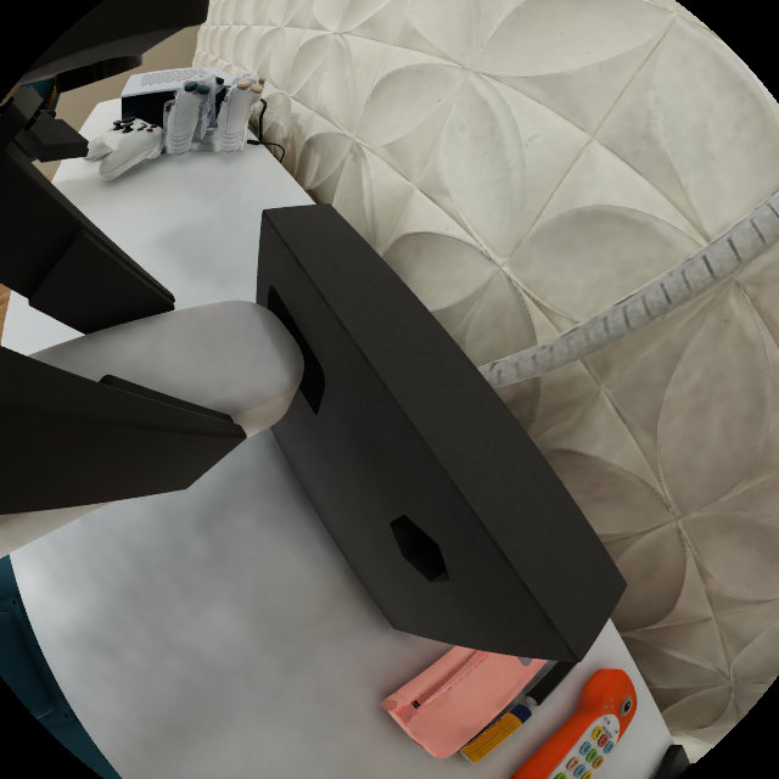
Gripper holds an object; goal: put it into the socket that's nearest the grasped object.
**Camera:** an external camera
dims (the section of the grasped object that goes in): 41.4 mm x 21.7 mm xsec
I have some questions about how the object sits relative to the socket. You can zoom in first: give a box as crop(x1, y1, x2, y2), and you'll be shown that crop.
crop(140, 200, 380, 440)
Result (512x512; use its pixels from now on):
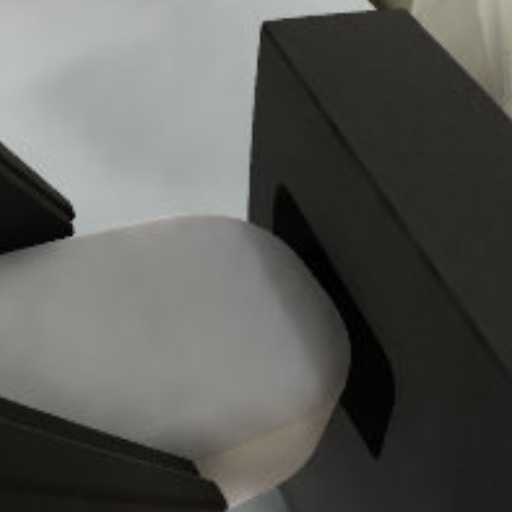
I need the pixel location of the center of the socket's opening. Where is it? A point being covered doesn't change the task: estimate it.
[322, 316]
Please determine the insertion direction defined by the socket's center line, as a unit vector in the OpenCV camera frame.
[0.78, -0.33, 0.53]
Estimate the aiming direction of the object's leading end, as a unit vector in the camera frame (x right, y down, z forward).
[0.61, -0.31, 0.73]
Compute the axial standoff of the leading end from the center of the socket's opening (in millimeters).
3 mm
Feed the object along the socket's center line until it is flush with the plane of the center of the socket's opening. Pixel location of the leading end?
[322, 313]
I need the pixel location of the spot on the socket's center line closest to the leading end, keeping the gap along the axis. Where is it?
[307, 321]
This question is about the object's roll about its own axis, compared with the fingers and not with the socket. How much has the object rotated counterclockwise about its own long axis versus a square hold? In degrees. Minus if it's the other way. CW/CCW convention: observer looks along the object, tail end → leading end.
+1
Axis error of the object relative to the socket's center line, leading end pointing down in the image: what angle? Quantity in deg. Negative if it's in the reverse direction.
+1
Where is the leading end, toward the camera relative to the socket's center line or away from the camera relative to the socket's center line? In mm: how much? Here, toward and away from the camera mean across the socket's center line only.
0 mm
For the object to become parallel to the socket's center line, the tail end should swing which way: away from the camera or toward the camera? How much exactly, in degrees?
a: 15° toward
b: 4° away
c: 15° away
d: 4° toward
c
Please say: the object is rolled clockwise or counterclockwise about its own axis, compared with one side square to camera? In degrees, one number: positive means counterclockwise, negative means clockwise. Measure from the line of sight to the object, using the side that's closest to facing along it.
+35
